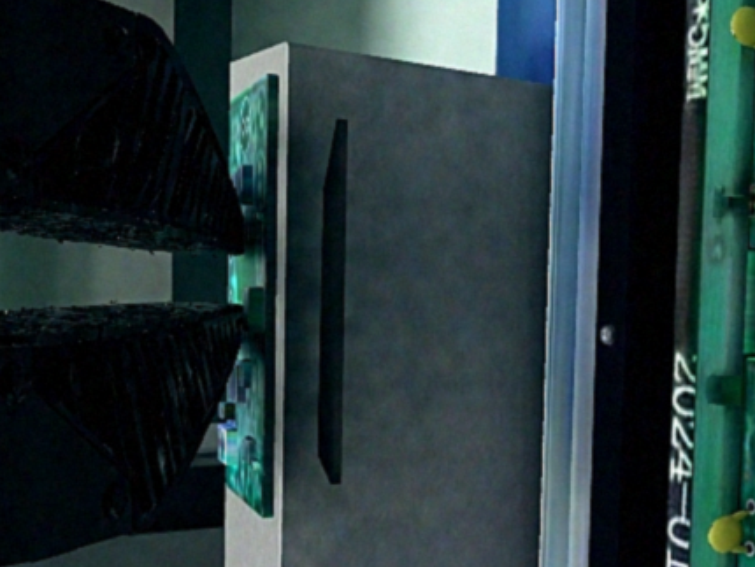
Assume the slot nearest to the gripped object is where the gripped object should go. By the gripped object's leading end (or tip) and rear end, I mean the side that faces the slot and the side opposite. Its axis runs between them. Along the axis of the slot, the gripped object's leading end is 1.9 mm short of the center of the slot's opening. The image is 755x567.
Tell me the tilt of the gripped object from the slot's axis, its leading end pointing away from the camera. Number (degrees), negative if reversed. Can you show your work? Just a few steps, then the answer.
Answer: If it were straight, the gripped object would be seen about 18° from end-on
It's seen about 9° from end-on
Its rear end leans 18 - 9 = 9° closer to the camera, so its leading end points farther from the camera
So: 9
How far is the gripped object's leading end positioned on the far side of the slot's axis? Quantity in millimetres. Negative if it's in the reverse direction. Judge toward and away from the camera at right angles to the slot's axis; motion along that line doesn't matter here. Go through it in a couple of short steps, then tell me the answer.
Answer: Leading end at [227, 295], slot at [332, 303]
Gap along the axis ≈ 1.9 mm
Pushed straight in, it lands at [224, 295]
Its miss has a component of 108.5 px closer to the camera
Scale that way ≈ 5.49 px/mm
Offset = 108.5 / 5.49 = 19.8 mm
So: -19.8
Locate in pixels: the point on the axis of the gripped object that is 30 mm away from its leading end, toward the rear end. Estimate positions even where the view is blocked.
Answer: [262, 298]
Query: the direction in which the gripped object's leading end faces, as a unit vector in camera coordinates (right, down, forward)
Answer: [-0.50, -0.07, 0.86]
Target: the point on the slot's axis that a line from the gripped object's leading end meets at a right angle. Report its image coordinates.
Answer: [336, 303]
